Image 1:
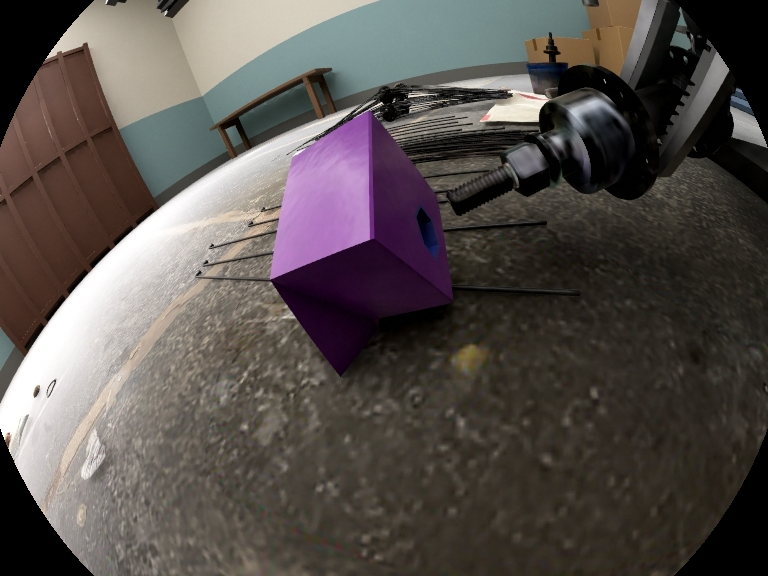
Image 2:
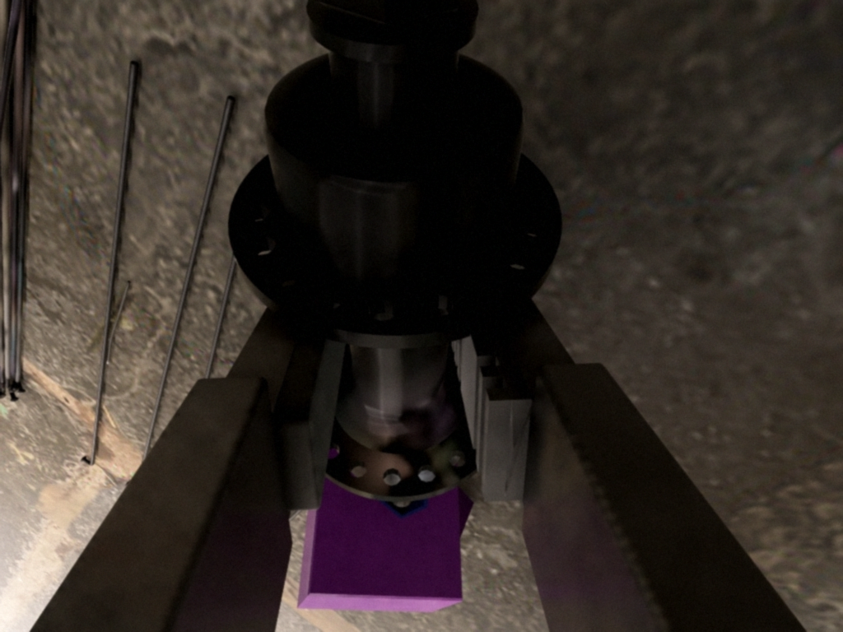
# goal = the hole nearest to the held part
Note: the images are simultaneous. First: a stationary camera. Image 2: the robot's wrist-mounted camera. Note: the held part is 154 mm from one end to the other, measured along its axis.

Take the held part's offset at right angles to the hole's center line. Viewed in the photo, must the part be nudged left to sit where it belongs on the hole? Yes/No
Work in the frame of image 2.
No
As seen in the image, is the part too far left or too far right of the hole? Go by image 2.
Too far left
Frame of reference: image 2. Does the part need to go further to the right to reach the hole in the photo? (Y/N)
Y
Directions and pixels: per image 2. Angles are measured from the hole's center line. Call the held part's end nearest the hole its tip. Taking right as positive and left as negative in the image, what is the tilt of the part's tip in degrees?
14.8°
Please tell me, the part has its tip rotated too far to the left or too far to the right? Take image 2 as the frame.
Too far to the right.
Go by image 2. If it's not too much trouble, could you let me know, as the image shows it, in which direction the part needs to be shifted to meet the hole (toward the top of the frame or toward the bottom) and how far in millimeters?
Toward the top of the frame, 4.4 mm
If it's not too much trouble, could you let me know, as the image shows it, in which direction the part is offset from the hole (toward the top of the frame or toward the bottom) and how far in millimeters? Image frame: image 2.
Toward the bottom of the frame, 4.4 mm
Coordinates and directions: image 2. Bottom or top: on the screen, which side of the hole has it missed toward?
bottom
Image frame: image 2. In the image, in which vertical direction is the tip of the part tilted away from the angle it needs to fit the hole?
Down
